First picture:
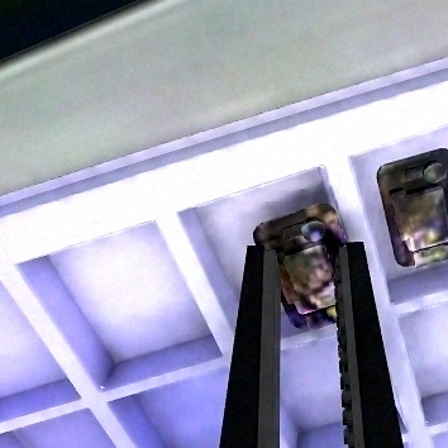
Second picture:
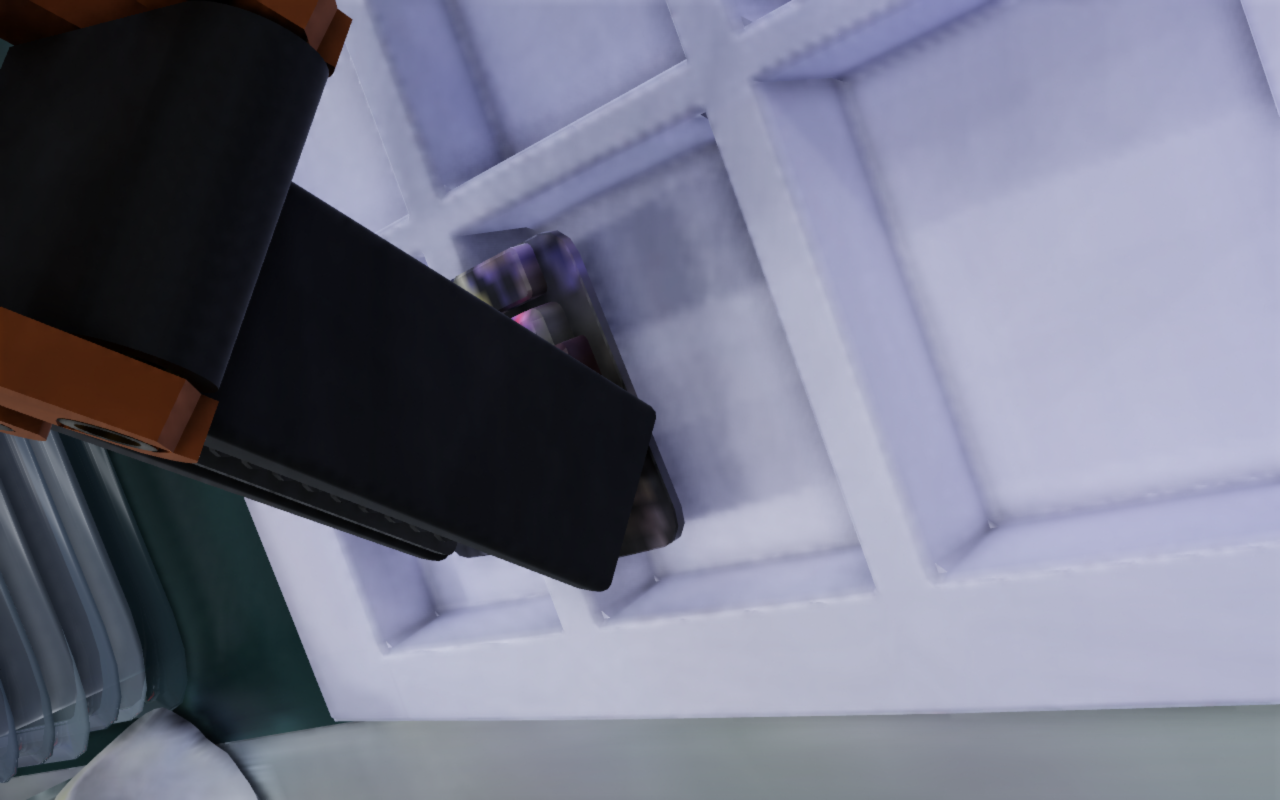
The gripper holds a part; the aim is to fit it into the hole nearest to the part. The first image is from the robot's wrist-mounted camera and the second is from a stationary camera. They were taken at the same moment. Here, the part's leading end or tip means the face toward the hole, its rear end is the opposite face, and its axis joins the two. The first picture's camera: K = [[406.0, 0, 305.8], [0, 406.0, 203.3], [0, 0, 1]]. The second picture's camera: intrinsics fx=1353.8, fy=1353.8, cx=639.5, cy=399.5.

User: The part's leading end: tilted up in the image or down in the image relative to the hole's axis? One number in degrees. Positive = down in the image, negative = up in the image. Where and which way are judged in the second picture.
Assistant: -1
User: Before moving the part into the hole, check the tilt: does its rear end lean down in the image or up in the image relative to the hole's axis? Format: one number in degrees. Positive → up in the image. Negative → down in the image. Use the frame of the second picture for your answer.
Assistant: -1
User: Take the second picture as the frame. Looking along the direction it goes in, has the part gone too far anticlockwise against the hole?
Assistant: Yes
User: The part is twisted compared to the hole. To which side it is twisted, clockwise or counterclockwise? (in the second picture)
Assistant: Counterclockwise
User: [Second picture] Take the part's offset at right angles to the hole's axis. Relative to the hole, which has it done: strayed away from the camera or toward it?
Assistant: away
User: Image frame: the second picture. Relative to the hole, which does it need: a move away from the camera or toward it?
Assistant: toward
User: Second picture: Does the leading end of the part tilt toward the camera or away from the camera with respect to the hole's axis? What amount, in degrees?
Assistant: Away, 1 degree
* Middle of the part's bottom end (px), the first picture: (311, 268)
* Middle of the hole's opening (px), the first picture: (279, 265)
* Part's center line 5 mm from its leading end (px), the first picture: (312, 276)
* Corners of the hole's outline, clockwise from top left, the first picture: (175, 212), (324, 164), (371, 312), (241, 351)
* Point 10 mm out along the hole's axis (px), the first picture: (279, 282)
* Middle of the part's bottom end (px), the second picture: (560, 406)
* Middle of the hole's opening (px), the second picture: (642, 396)
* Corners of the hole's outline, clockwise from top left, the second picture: (449, 234), (701, 104), (876, 591), (595, 627)
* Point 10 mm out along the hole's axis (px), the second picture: (584, 420)
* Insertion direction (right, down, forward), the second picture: [0.66, -0.28, 0.69]
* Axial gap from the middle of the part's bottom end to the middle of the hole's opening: 4.0 mm
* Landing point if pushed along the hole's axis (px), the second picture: (583, 397)
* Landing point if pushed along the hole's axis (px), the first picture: (311, 261)
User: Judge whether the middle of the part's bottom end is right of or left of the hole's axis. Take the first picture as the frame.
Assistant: Right
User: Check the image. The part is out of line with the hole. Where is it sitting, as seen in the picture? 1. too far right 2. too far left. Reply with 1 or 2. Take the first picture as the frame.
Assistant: 1
